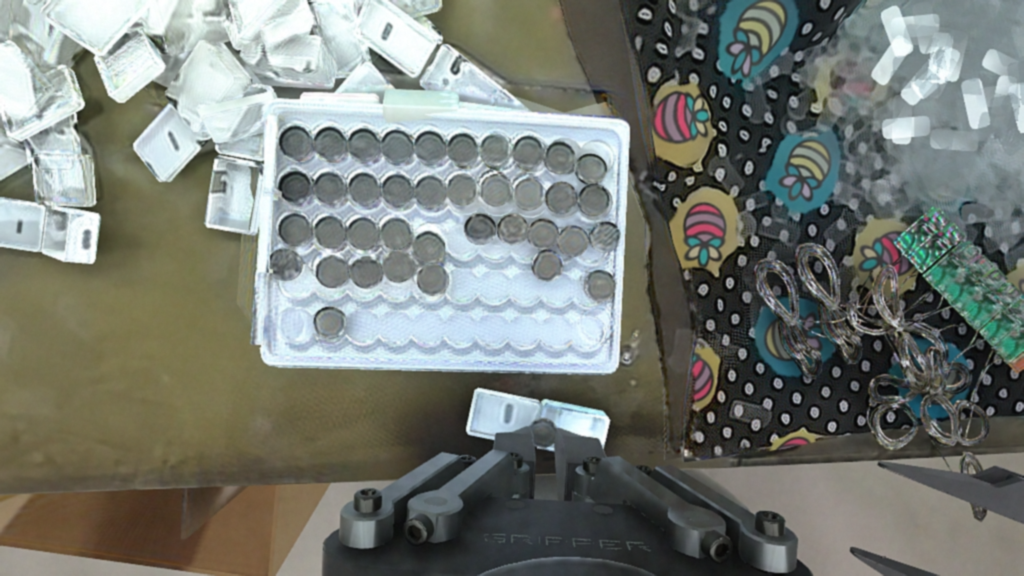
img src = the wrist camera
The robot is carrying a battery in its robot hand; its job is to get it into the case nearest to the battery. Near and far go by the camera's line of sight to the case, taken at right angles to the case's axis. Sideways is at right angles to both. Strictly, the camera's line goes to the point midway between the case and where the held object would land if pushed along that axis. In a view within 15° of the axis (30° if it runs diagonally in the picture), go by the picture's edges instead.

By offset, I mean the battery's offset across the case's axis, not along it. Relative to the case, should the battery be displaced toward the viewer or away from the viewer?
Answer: Away from the viewer
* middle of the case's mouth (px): x=572, y=432
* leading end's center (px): x=542, y=431
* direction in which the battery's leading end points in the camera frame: [0.02, -0.08, 1.00]
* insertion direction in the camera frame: [-0.07, -0.05, 1.00]
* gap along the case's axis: 4 mm
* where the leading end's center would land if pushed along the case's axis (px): x=541, y=428
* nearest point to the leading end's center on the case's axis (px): x=574, y=435
